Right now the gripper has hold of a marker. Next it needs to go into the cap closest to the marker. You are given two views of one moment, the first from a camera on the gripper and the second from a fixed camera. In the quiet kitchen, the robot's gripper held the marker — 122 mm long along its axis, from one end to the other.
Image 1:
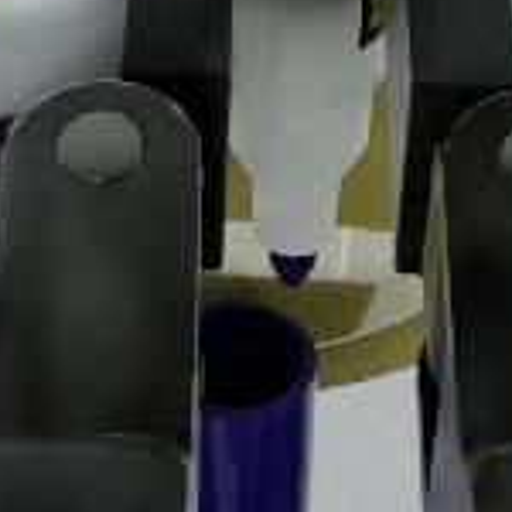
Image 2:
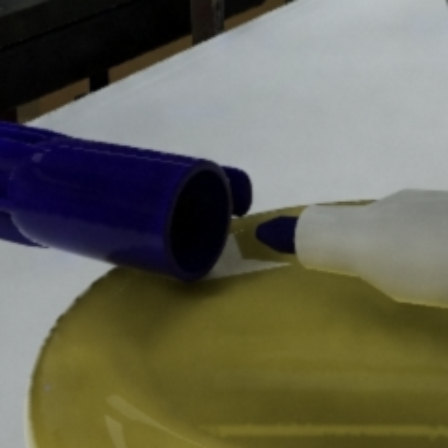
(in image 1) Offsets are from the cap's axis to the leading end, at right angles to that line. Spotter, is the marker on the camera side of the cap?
Yes
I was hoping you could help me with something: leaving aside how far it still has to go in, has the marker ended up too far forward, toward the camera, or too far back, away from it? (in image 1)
forward
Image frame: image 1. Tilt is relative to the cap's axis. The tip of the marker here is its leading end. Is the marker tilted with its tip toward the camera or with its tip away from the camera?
It's tilted 7° with its tip away from the camera.
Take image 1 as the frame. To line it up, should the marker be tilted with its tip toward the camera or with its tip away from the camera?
Tilt it 7° with its tip toward the camera.
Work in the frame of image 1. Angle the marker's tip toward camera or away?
toward
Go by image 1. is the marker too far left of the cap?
no
